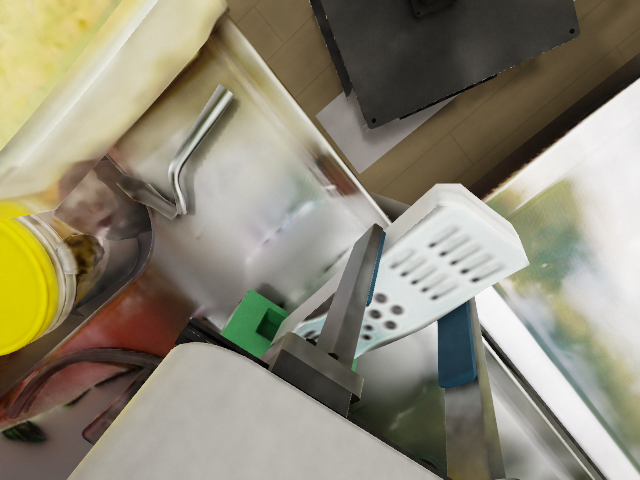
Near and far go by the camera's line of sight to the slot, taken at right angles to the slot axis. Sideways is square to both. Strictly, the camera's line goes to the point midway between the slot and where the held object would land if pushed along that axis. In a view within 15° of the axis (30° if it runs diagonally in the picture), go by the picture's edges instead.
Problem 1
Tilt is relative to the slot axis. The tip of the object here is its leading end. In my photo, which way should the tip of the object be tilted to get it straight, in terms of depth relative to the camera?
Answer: Away from the camera
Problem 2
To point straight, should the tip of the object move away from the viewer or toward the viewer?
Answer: away
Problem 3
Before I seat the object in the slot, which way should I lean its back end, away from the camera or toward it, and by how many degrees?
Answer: Toward the camera, by 2 degrees.
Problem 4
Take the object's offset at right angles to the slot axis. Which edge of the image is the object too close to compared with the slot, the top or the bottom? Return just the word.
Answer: bottom
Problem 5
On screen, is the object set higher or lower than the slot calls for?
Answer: lower
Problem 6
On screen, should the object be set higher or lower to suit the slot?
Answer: higher
